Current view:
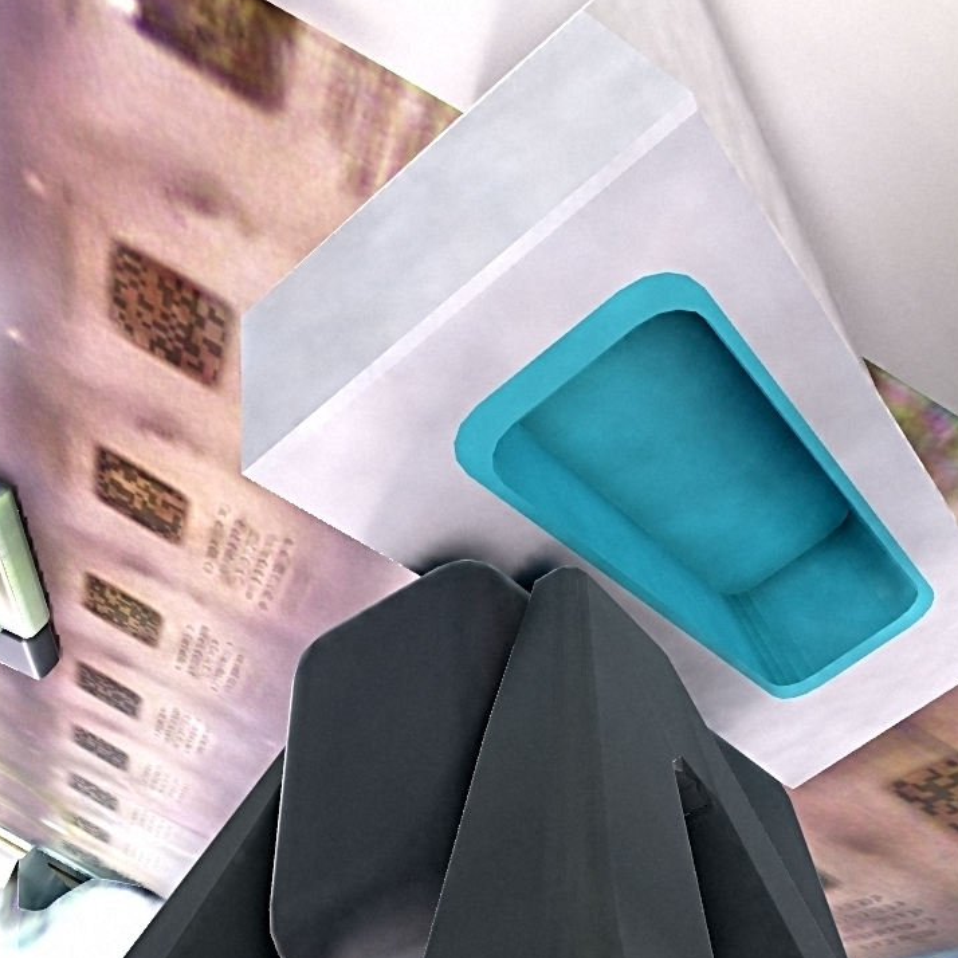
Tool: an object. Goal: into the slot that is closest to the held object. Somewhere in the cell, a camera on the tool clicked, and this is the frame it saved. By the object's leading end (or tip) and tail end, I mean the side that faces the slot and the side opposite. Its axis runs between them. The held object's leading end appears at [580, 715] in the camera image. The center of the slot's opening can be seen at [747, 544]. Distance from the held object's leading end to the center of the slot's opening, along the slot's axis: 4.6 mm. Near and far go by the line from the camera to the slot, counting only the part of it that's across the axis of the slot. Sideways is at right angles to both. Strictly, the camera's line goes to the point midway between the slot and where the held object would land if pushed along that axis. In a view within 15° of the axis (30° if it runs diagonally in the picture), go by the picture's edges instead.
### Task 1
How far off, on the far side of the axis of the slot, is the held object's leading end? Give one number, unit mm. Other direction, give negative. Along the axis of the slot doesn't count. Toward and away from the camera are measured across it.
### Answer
6
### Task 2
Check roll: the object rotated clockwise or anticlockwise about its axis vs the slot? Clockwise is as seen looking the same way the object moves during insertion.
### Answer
clockwise
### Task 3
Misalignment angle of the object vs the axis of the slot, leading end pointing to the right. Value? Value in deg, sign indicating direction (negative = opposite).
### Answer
9
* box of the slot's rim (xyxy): [469, 288, 927, 694]
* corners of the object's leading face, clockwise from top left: [292, 634], [469, 532], [778, 770], [647, 825]
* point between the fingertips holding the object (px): [494, 668]
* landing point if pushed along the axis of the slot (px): [565, 672]
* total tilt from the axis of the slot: 9°
